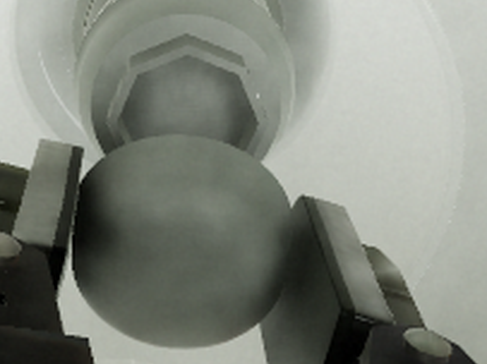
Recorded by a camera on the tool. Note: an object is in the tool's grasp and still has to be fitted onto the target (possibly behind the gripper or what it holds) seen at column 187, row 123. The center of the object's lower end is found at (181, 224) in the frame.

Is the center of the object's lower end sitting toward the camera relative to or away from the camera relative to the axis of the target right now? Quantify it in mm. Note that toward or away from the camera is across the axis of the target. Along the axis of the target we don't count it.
away, 8 mm
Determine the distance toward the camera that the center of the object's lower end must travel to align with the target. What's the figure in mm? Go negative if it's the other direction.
8
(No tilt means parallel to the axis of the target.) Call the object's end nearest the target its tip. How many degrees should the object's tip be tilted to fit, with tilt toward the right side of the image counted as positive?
-6°
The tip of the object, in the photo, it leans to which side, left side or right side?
right
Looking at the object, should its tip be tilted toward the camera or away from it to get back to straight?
away
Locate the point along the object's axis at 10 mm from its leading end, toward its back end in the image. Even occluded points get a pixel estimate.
(177, 273)
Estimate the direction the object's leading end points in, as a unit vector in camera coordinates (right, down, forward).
[0.10, -0.57, 0.82]
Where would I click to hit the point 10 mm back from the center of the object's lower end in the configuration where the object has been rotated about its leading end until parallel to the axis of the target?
(183, 252)
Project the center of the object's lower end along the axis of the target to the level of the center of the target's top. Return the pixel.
(177, 173)
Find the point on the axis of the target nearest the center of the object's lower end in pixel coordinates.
(192, 168)
